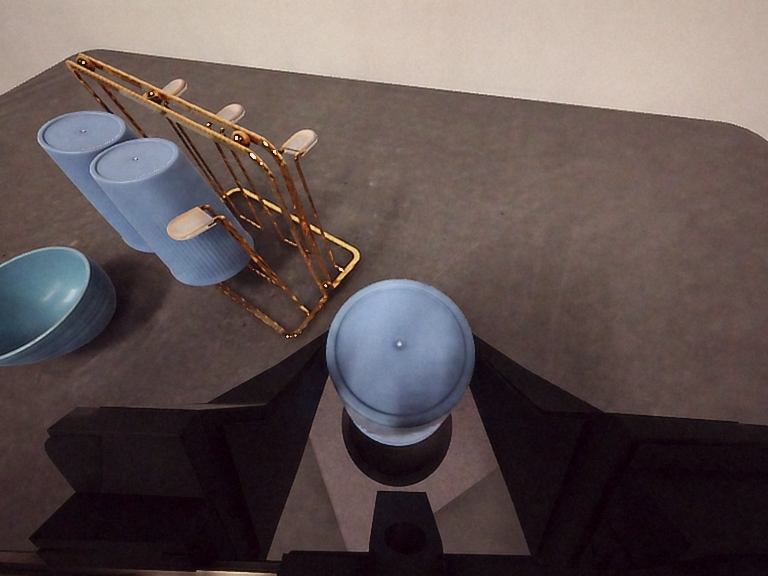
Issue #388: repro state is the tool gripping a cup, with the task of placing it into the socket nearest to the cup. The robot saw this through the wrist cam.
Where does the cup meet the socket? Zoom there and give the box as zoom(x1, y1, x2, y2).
zoom(200, 276, 500, 576)
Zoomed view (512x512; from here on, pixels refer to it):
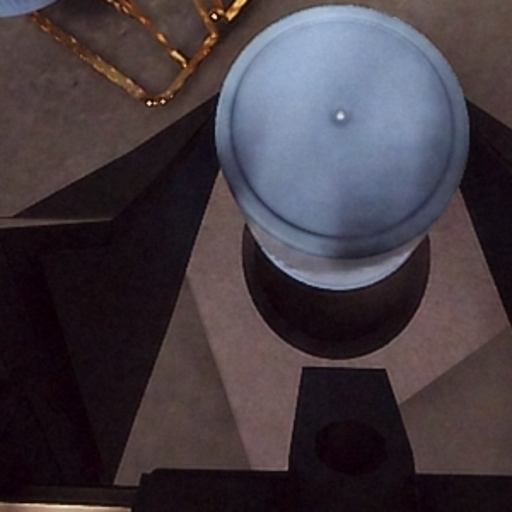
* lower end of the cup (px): [336, 178]
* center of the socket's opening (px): [335, 242]
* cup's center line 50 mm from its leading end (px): [337, 159]
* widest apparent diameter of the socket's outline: 213 px
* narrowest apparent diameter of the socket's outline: 188 px
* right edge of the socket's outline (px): [429, 242]
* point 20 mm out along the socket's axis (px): [335, 241]
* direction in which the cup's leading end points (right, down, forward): [0.04, 0.45, 0.89]
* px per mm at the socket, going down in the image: 2.5

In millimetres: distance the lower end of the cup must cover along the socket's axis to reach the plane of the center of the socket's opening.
Hard to tell from nearly end-on: probably 8 to 31 mm. A look from the side would help.
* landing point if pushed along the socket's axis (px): [335, 183]
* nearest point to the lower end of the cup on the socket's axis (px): [335, 241]

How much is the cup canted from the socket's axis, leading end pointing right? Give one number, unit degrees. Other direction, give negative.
0

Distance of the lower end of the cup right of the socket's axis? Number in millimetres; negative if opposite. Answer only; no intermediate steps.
0.7

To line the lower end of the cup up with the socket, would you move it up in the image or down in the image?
down

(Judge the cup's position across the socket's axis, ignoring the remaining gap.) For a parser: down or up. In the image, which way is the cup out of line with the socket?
up
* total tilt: 1°
